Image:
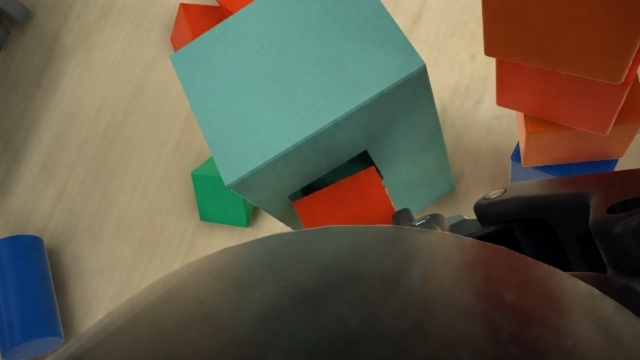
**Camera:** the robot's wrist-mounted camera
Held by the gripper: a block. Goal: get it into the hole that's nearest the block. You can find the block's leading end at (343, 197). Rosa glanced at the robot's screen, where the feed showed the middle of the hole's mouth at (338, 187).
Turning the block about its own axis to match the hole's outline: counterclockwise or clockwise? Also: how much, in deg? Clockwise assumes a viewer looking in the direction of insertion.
2° counterclockwise
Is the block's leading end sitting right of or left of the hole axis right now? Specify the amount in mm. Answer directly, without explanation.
0 mm
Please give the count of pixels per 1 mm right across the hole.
2.8
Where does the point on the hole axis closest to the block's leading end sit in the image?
(343, 196)
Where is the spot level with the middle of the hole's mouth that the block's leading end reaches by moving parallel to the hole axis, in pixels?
(337, 187)
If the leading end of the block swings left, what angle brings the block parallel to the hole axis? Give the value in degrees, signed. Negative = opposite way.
6
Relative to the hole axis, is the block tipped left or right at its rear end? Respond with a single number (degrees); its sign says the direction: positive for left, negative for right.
6
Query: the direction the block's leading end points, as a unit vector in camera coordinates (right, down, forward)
[-0.33, -0.85, 0.41]
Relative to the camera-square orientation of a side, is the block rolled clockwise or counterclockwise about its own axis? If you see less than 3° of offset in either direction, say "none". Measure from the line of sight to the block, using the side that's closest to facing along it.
Counterclockwise
